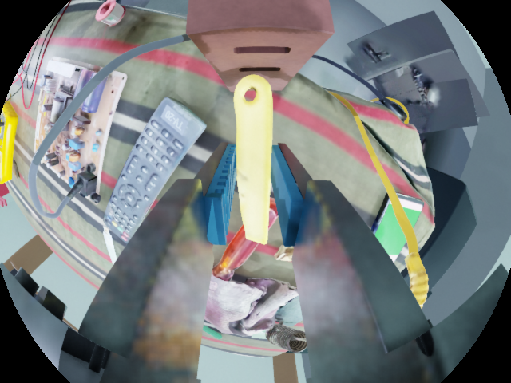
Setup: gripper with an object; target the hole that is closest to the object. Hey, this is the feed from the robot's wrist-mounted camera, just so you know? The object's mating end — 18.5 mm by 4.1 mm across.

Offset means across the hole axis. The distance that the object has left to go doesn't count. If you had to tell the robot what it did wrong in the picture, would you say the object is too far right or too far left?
I'd say it's too far left.
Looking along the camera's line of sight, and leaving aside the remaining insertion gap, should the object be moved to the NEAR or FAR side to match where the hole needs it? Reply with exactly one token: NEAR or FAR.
FAR
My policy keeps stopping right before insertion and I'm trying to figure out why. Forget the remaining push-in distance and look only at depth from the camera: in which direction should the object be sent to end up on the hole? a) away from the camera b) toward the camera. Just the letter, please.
a
